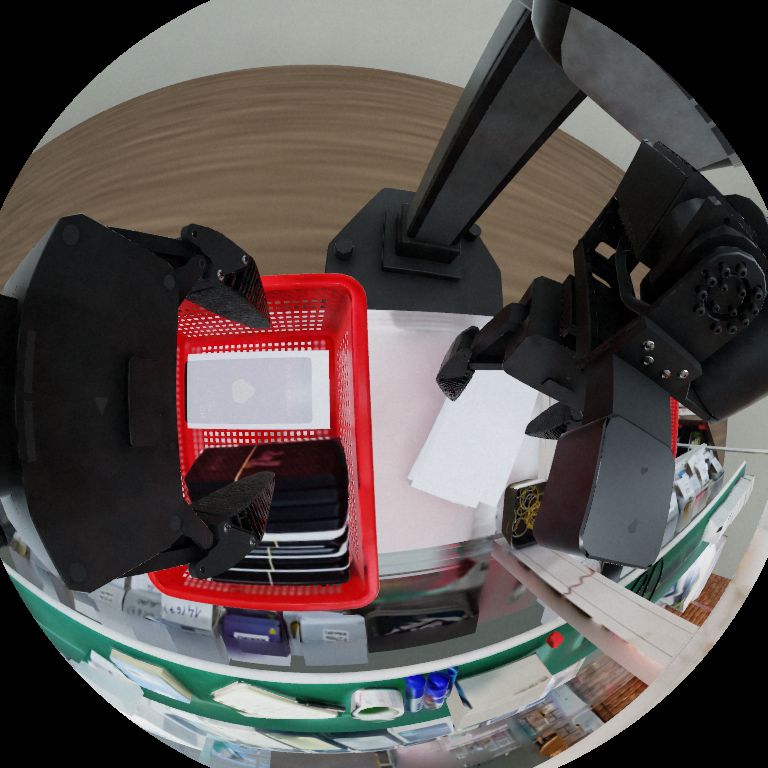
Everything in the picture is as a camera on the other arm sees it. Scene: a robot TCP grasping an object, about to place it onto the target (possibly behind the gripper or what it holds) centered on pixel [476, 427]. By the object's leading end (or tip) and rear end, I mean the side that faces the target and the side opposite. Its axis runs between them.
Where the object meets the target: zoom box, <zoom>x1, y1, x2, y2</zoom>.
<zoom>300, 220, 660, 580</zoom>
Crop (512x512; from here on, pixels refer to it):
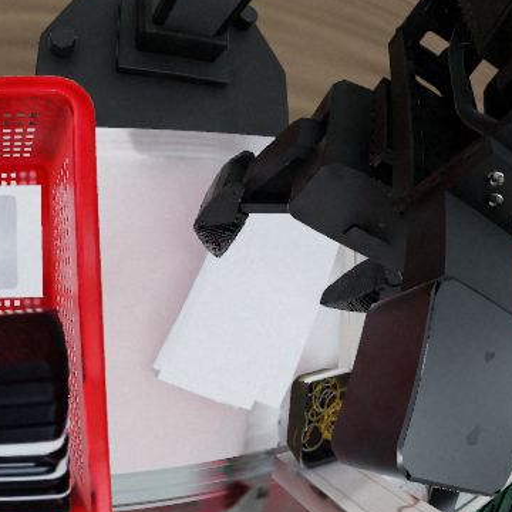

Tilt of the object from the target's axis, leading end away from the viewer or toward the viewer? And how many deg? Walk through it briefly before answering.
Leading end at (271, 276)
10 mm back along its center line: (276, 275)
If it were straight, that would be at (278, 277)
The difference has a component of 2.5 px toward the viewer
At about 1.16 px/mm, that's 2.5 / 1.16 = 2.2 mm
Its rear end leans asin(2.2 / 10) = 13° that way, so its leading end points away from the viewer
Answer: away, 13°

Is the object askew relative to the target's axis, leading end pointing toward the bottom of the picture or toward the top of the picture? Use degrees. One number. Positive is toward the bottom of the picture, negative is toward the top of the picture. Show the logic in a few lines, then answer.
Leading end at (271, 276)
10 mm back along its center line: (276, 275)
If it were straight, that would be at (278, 277)
The difference has a component of 1.8 px toward the top of the picture
At about 1.41 px/mm, that's 1.8 / 1.41 = 1.3 mm
Its rear end leans asin(1.3 / 10) = 7° that way, so its leading end points toward the bottom of the picture
Answer: 7
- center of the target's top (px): (251, 294)
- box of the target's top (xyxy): [157, 171, 325, 410]
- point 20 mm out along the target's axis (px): (263, 297)
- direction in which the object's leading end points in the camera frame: [0.02, 0.21, 0.98]
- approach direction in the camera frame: [-0.17, 0.05, 0.98]
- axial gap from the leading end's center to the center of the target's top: 26.8 mm
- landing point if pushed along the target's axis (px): (254, 275)
